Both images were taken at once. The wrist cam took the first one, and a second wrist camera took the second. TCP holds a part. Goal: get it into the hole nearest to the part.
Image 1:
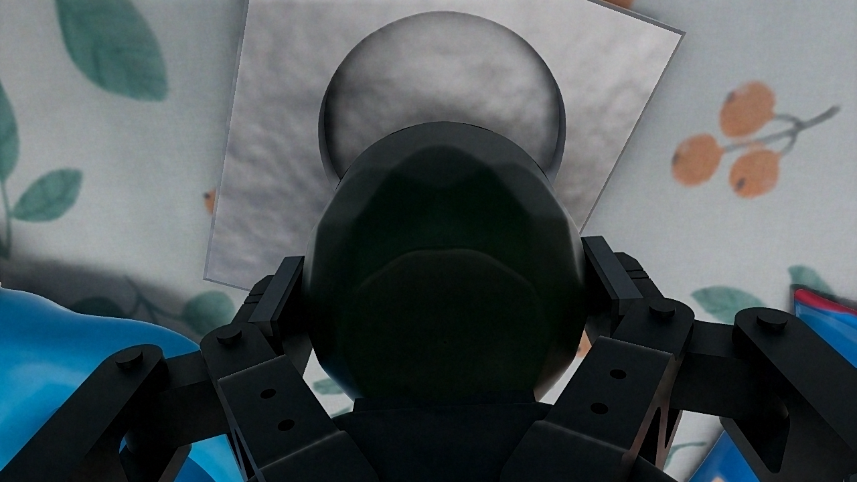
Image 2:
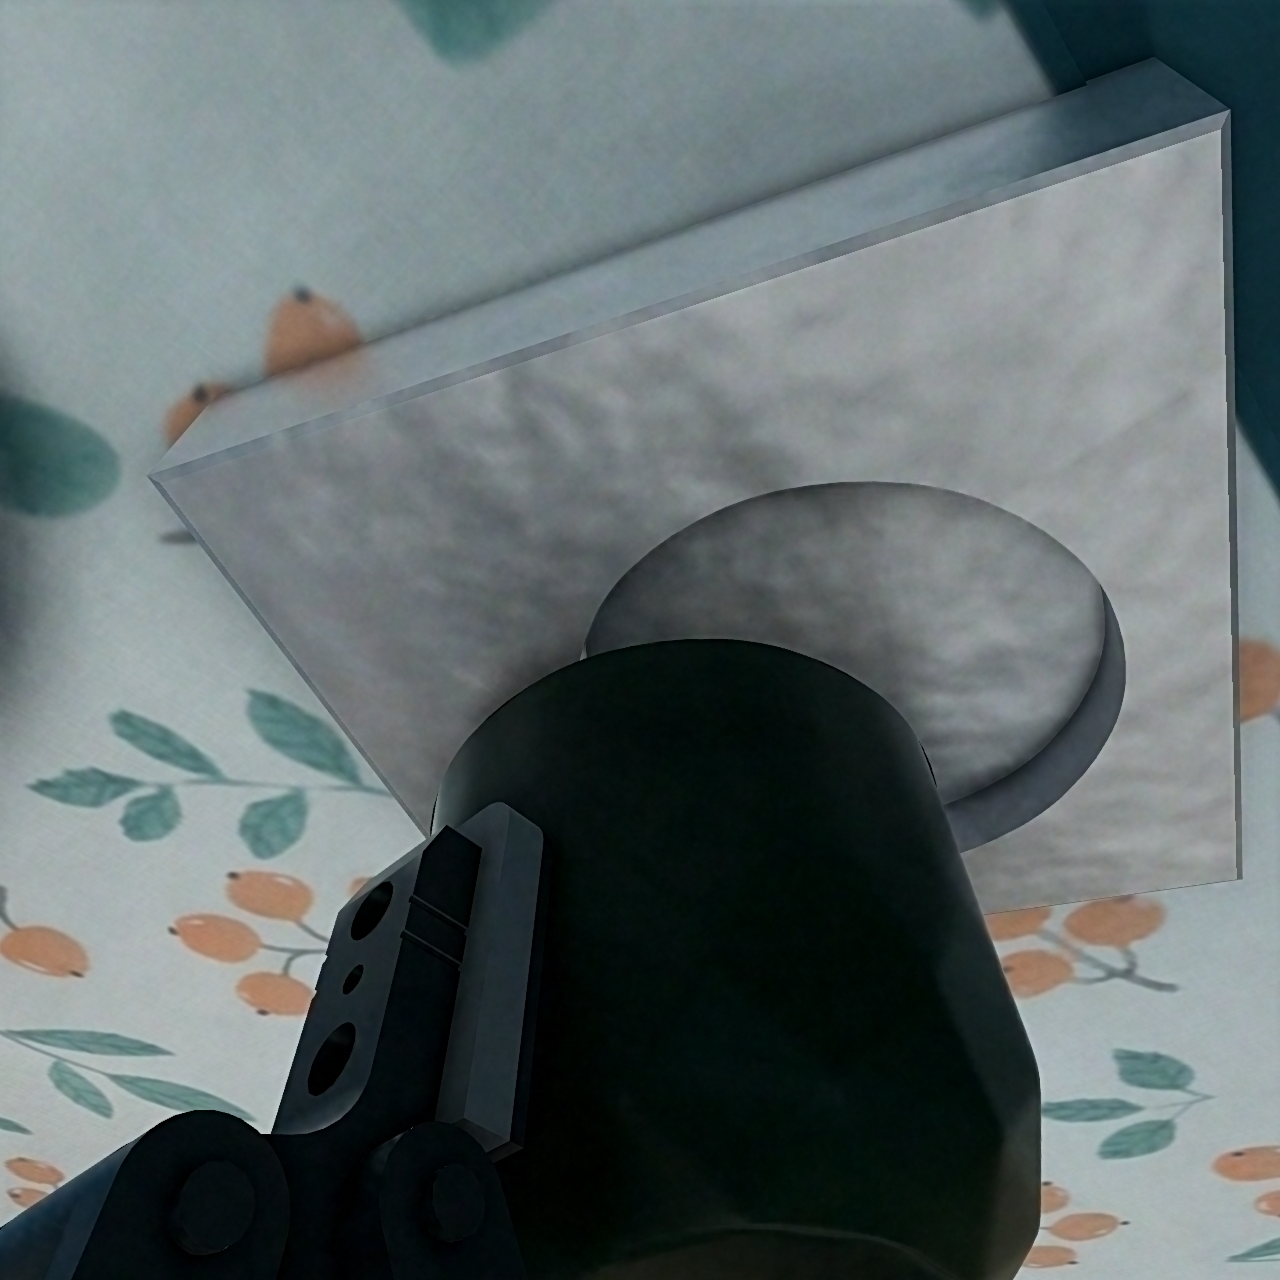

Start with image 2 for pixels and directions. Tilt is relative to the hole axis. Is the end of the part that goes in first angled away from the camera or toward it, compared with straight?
away
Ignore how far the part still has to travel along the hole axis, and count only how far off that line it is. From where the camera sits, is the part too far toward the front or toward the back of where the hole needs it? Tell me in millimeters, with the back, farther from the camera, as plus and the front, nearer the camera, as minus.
+16.8 mm
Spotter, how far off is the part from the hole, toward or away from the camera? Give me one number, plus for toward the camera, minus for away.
-16.8 mm
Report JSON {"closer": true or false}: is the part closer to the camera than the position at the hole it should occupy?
{"closer": false}
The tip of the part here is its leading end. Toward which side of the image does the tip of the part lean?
Left
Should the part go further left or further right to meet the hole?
right
